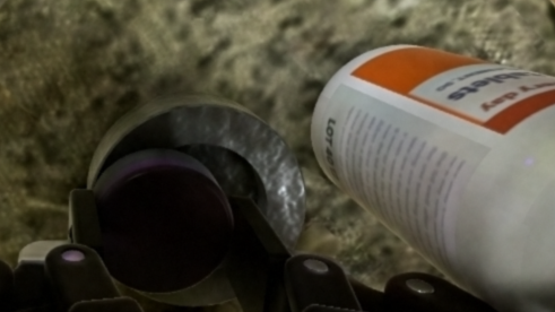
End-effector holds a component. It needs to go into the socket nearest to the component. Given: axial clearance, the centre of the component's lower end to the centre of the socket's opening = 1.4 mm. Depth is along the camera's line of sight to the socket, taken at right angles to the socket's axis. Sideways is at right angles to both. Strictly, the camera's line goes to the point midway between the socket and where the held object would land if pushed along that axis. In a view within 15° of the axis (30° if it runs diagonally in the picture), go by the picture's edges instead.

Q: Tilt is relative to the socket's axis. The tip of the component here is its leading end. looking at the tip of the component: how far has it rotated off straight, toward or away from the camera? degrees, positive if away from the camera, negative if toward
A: -4°
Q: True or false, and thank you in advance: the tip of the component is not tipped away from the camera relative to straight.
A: True
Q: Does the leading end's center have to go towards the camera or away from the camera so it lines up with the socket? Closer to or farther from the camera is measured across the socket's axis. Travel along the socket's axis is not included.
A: away
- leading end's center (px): (154, 210)
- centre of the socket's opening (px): (197, 209)
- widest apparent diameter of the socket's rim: 140 px
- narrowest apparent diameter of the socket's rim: 128 px
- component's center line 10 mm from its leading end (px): (160, 227)
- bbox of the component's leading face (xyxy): [87, 147, 221, 269]
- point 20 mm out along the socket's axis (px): (214, 241)
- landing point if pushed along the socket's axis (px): (153, 208)
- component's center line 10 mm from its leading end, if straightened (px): (159, 225)
